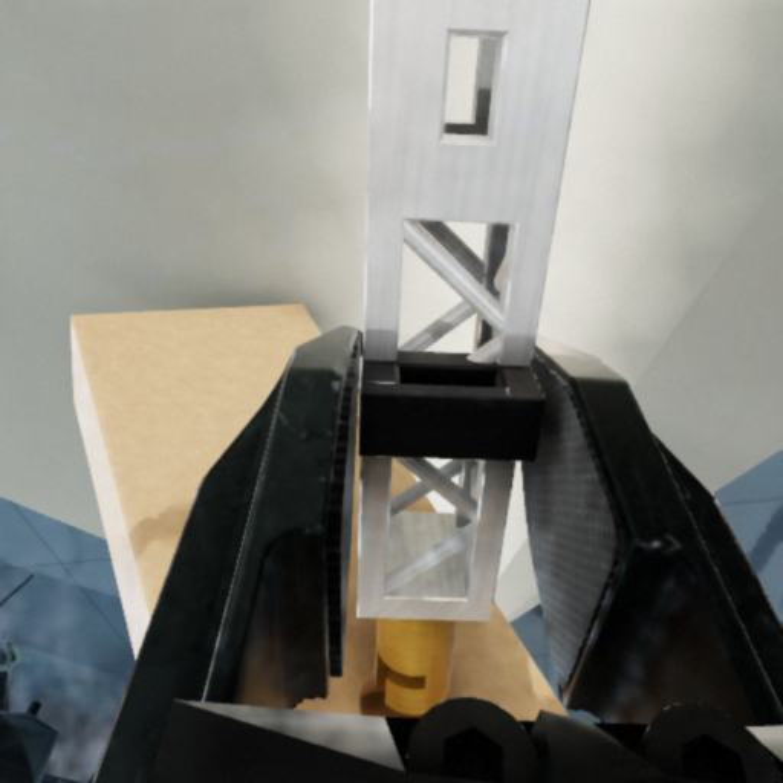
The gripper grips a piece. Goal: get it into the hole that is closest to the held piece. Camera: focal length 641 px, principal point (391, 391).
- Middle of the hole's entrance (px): (403, 705)
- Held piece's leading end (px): (411, 683)
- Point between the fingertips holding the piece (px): (433, 345)
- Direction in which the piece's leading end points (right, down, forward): [-0.04, 0.88, 0.48]
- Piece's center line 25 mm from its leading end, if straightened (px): (452, 617)
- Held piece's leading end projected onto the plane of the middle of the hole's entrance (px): (404, 694)

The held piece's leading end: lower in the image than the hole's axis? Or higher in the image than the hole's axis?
Higher

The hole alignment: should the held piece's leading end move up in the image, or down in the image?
Down

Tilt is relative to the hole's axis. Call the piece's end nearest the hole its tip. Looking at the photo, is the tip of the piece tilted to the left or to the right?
To the right.

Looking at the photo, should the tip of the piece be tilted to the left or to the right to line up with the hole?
To the left.

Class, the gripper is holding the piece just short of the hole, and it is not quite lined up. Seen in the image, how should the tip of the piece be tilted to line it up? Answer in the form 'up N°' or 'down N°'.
up 10.9°
